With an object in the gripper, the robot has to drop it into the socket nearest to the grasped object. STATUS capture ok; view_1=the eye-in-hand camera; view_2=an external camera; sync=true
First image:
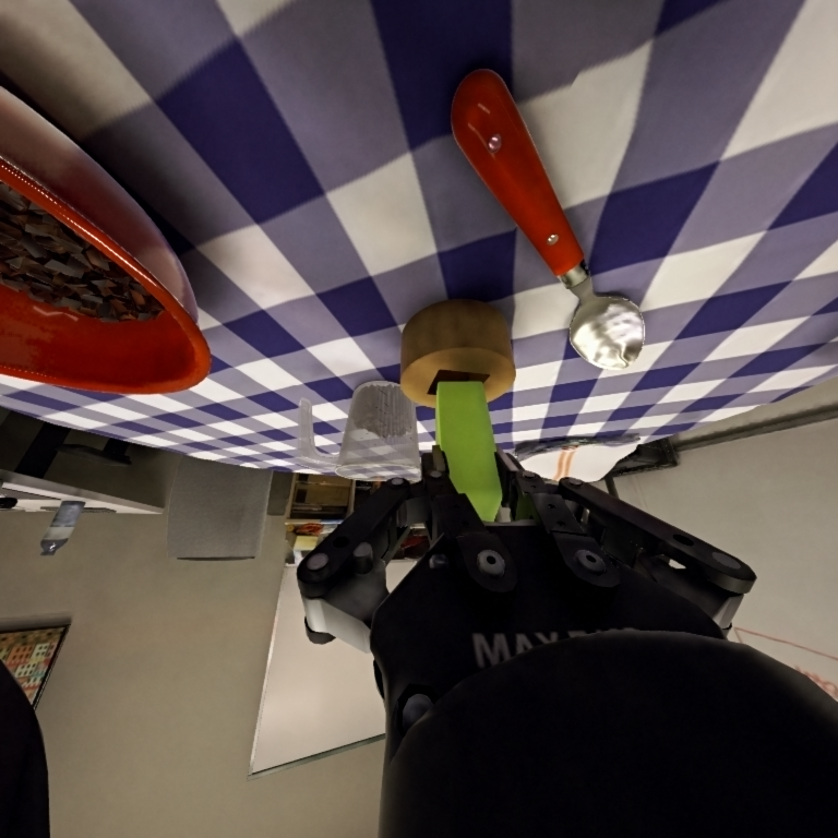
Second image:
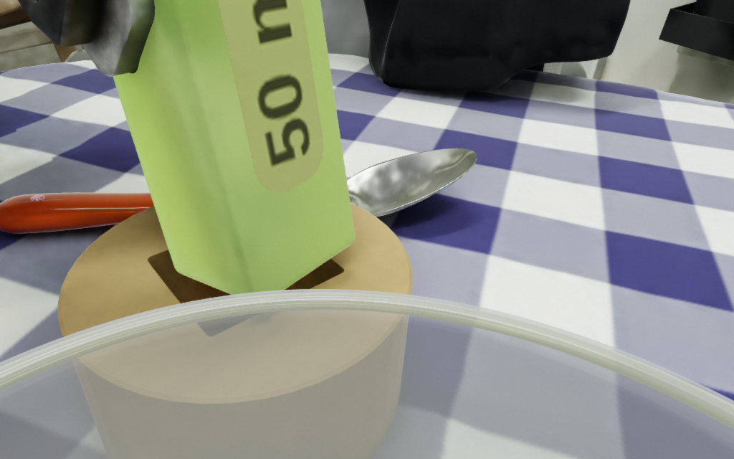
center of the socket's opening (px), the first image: (456, 385)
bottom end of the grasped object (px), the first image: (457, 393)
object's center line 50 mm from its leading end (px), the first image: (464, 452)
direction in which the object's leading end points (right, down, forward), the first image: [0.00, -0.82, 0.58]
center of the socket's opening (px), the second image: (245, 264)
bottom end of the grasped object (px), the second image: (268, 261)
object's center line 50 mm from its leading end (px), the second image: (219, 43)
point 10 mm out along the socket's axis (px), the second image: (242, 230)
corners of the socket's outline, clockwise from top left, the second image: (142, 258), (271, 211), (348, 269), (209, 338)
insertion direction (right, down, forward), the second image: [-0.04, 0.84, 0.55]
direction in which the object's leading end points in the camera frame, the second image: [0.11, 0.89, 0.44]
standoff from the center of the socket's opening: 3 mm
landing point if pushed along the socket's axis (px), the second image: (269, 272)
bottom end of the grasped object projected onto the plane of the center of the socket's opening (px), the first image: (457, 389)
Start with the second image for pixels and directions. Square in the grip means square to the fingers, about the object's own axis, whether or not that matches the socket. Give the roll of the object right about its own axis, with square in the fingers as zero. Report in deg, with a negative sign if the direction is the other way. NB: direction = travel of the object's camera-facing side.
0.9
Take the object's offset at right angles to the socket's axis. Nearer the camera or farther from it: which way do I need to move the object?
Farther from it.
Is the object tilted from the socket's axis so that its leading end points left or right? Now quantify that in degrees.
right, 7.3°
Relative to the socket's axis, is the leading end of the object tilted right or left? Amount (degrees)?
right, 7.3°
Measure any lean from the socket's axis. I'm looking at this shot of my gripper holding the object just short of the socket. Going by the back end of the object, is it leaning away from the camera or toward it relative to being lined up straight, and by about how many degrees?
Away from the camera, 8.7°
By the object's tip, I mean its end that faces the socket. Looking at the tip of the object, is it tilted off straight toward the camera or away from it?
Toward
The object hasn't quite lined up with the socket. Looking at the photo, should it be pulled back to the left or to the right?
It should be pulled back to the left.
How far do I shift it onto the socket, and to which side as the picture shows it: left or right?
6 mm to the left
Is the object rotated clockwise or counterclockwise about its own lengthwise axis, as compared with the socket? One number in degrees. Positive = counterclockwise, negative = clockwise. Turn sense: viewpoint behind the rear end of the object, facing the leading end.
10.9
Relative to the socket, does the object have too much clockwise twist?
No.
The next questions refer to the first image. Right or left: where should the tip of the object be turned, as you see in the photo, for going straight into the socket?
right
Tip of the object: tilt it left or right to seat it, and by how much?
Right by 1.8°
